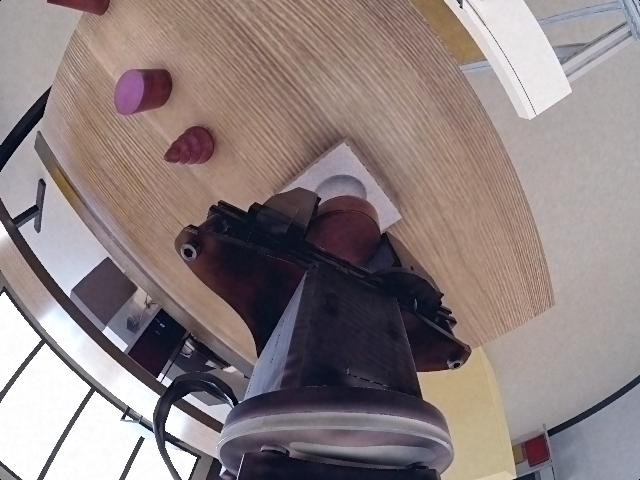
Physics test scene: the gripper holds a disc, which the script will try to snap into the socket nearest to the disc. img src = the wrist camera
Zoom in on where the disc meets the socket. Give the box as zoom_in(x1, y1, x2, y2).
zoom_in(260, 110, 440, 290)
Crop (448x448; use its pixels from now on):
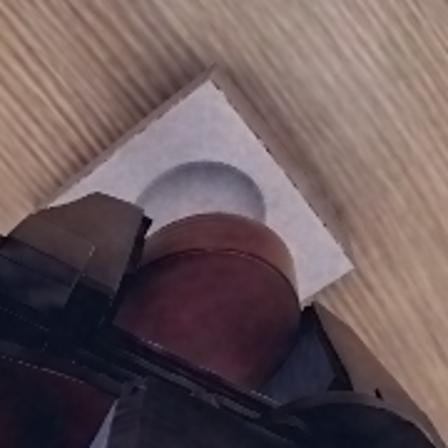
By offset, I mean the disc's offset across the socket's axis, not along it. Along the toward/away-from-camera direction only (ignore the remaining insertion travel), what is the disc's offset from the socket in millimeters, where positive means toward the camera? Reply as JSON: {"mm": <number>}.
{"mm": 10.2}
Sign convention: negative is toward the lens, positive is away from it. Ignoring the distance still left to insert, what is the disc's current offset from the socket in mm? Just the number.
-10.2
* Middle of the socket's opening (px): [195, 223]
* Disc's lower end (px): [203, 292]
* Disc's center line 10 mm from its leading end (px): [200, 316]
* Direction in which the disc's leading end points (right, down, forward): [0.13, -0.51, 0.85]
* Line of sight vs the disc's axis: 28°
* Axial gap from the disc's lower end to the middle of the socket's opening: 60.0 mm
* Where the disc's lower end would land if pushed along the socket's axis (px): [220, 196]
